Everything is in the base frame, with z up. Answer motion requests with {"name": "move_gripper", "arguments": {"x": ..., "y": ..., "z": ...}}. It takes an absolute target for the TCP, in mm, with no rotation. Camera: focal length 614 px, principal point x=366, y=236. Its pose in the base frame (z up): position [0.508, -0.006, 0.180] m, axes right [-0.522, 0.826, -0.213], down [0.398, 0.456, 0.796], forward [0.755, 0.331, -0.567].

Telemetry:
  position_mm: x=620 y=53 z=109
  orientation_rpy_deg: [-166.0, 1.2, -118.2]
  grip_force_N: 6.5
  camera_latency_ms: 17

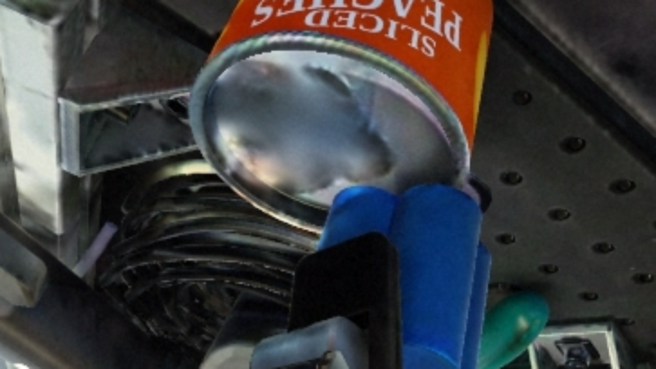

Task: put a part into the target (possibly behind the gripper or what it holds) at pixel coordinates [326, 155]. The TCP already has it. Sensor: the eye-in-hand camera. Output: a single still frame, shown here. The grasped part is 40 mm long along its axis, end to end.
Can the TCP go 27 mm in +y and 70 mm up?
{"name": "move_gripper", "arguments": {"x": 620, "y": 80, "z": 179}}

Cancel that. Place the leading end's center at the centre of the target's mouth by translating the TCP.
{"name": "move_gripper", "arguments": {"x": 613, "y": 23, "z": 107}}
